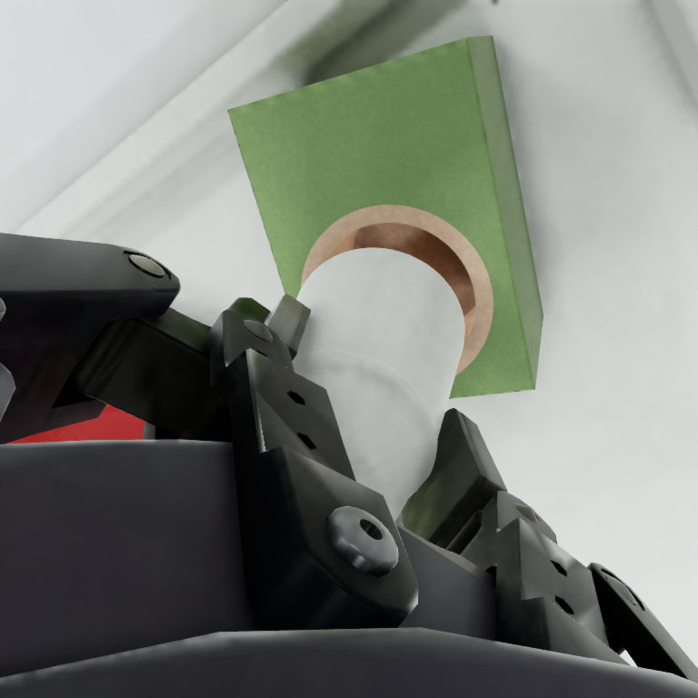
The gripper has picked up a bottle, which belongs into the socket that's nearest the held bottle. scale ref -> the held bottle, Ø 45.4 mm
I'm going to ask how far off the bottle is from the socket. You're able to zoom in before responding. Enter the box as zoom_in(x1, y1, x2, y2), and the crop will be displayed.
zoom_in(190, 180, 490, 480)
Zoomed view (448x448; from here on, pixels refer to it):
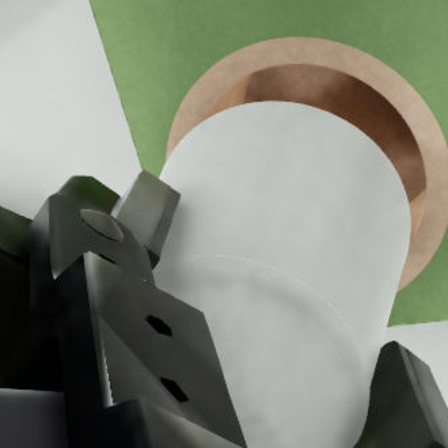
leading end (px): [281, 220]
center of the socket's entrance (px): [303, 183]
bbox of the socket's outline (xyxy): [189, 63, 426, 292]
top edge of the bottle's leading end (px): [281, 100]
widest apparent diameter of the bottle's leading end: 256 px
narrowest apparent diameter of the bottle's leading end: 222 px
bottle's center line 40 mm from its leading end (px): [236, 350]
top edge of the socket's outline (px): [307, 63]
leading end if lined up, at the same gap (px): [280, 217]
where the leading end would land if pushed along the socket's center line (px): [304, 185]
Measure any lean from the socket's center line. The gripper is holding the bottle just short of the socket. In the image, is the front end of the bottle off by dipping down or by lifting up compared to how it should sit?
up
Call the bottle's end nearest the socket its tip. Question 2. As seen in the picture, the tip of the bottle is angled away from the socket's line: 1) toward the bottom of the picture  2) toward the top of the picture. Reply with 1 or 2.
2
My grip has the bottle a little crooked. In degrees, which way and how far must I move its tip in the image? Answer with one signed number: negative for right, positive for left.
-5.2°
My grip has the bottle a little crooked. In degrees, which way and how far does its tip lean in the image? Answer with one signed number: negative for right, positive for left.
5.2°
